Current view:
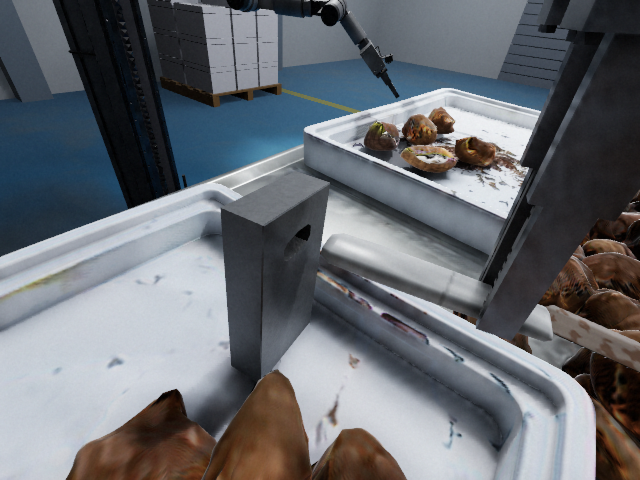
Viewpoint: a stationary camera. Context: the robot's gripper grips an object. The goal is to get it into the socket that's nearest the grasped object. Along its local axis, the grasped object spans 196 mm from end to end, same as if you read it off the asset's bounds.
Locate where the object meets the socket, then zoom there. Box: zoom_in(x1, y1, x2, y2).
zoom_in(270, 150, 500, 380)
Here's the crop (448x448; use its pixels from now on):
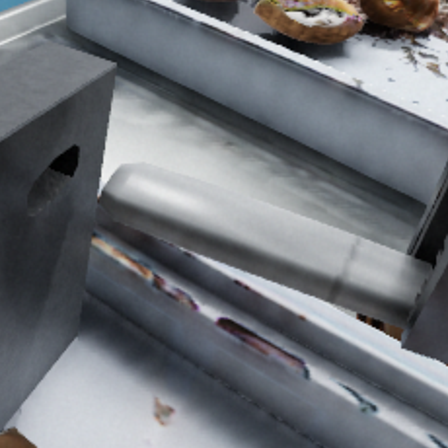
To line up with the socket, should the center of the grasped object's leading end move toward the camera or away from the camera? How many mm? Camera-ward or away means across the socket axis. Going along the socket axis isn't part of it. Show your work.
Leading end at (107, 181), socket at (54, 179)
Gap along the axis ≈ 10.6 mm
Pushed straight in, it lands at (71, 166)
Its miss has a component of 10.2 px away from the camera
Scale that way ≈ 1.61 px/mm
Offset = 10.2 / 1.61 = 6.3 mm
Answer: Toward, 6.3 mm
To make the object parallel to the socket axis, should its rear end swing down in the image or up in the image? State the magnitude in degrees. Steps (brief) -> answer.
Leading end at (107, 181)
50 mm back along its center line: (309, 256)
If it were straight, that would be at (307, 264)
The difference has a component of 8.2 px up in the image
At about 4.53 px/mm, that's 8.2 / 4.53 = 1.8 mm
Its rear end leans asin(1.8 / 50) = 2° that way, so its leading end points down in the image
Answer: Down, 2°
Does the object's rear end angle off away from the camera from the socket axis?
Yes
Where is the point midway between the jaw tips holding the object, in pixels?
(436, 303)
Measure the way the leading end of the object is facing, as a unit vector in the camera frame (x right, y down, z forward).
[-0.90, -0.33, 0.29]
